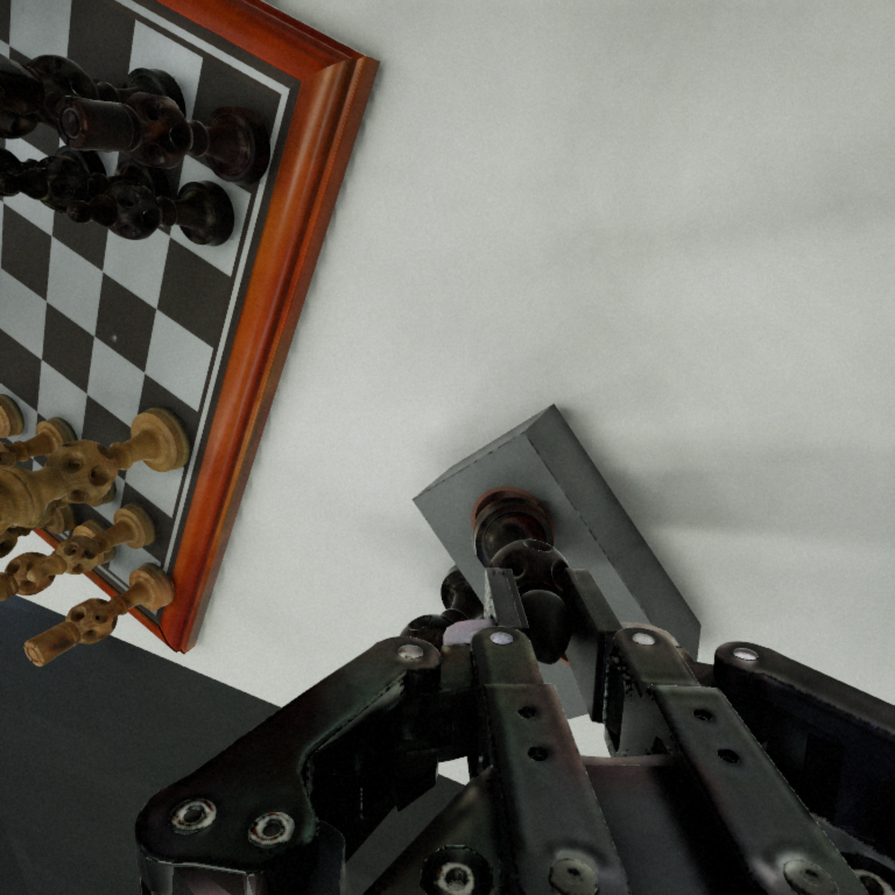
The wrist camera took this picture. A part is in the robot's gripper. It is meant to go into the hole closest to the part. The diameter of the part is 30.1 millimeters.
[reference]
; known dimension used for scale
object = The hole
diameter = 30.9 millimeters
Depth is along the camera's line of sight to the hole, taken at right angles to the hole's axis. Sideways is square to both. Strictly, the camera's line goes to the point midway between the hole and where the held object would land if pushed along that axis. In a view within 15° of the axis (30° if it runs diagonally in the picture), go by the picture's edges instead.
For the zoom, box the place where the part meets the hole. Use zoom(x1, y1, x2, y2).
zoom(230, 350, 580, 700)
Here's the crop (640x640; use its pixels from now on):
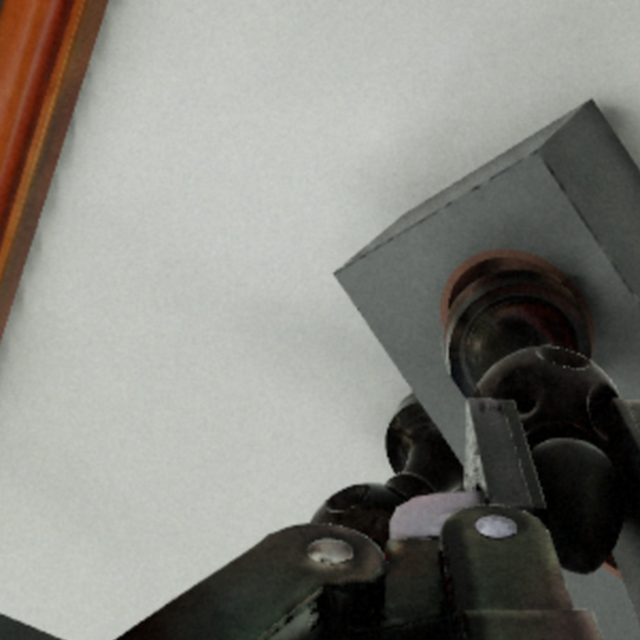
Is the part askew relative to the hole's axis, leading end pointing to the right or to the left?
left
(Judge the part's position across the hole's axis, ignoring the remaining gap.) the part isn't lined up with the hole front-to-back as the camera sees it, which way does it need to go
back, away from the camera
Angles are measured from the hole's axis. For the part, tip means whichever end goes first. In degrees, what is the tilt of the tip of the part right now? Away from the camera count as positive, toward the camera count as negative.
+23.1°
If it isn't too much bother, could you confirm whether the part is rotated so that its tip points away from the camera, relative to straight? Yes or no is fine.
Yes
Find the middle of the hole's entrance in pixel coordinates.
(515, 324)
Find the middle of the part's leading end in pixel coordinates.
(514, 338)
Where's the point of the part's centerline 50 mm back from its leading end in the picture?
(553, 435)
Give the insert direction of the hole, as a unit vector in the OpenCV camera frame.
[0.42, -0.32, 0.85]
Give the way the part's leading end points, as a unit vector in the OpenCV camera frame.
[-0.02, -0.17, 0.99]
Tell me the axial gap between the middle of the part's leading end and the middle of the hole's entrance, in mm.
7 mm
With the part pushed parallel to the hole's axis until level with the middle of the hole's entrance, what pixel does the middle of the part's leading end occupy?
(525, 324)
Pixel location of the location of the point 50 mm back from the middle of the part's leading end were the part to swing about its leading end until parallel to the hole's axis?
(415, 470)
